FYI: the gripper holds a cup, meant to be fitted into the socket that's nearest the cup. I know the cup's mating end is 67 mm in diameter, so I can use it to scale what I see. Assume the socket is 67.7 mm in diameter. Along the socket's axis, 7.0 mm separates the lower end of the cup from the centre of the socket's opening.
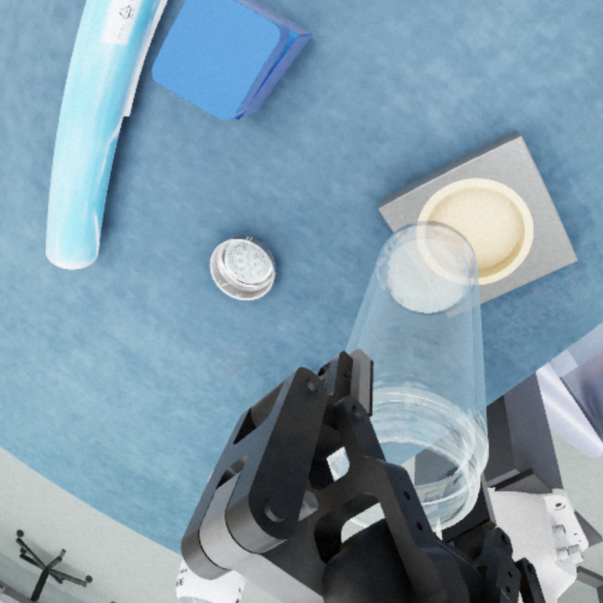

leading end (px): [427, 265]
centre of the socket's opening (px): [475, 234]
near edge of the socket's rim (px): [472, 186]
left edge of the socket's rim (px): [425, 238]
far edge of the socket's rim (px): [477, 278]
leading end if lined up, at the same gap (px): [476, 238]

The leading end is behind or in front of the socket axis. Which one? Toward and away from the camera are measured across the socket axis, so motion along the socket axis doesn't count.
behind

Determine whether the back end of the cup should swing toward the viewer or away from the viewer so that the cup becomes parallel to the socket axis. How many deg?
away, 2.4 degrees

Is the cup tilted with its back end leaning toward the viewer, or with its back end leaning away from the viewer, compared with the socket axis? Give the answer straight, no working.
toward

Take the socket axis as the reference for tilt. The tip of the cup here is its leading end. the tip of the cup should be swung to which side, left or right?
left

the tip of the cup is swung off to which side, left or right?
right
